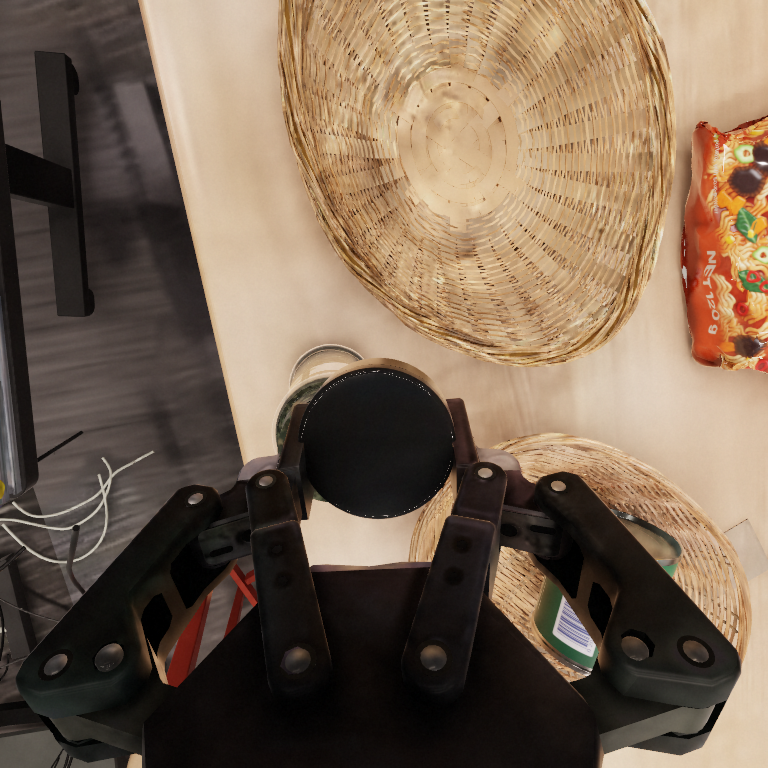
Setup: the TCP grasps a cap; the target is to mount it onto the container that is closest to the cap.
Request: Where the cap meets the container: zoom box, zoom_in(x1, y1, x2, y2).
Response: zoom_in(230, 240, 550, 560)
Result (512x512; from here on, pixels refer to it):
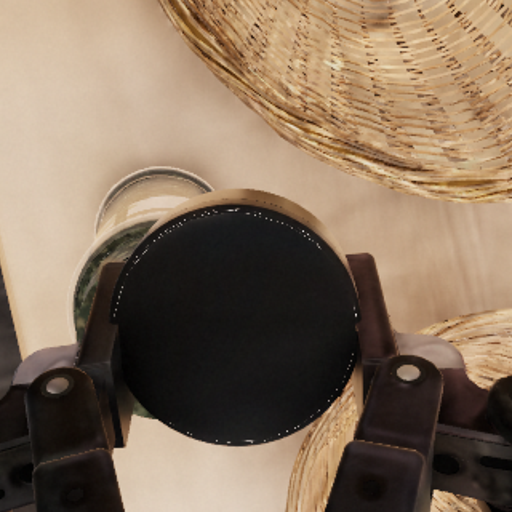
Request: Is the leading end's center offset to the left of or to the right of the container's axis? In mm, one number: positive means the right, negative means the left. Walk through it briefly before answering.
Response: Leading end at (239, 301), container at (166, 336)
Gap along the axis ≈ 11.5 mm
Pushed straight on, it lands at (234, 287)
Its miss has a component of 75.3 px to the right
Scale that way ≈ 4.35 px/mm
Offset = 75.3 / 4.35 = 17.3 mm
=> 17.3
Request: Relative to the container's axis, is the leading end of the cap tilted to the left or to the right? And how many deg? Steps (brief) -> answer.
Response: Leading end at (239, 301)
10 mm back along its center line: (236, 315)
If it were straight, that would be at (244, 315)
The difference has a component of 7.3 px to the left
At about 4.88 px/mm, that's 7.3 / 4.88 = 1.5 mm
Its back end leans asin(1.5 / 10) = 9° that way, so its leading end points to the right
=> Right, 9°
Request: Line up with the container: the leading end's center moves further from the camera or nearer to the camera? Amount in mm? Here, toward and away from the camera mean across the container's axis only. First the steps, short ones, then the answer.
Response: Leading end at (239, 301), container at (166, 336)
Gap along the axis ≈ 11.5 mm
Pushed straight on, it lands at (234, 287)
Its miss has a component of 35.4 px nearer to the camera
Scale that way ≈ 4.16 px/mm
Offset = 35.4 / 4.16 = 8.5 mm
=> Further, 8.5 mm
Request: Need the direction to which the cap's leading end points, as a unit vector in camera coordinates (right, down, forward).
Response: [0.05, -0.20, 0.98]
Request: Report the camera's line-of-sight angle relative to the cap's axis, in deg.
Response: 17°
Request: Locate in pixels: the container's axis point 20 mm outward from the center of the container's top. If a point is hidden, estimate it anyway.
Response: (168, 367)
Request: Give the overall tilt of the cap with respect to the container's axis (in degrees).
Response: 9°
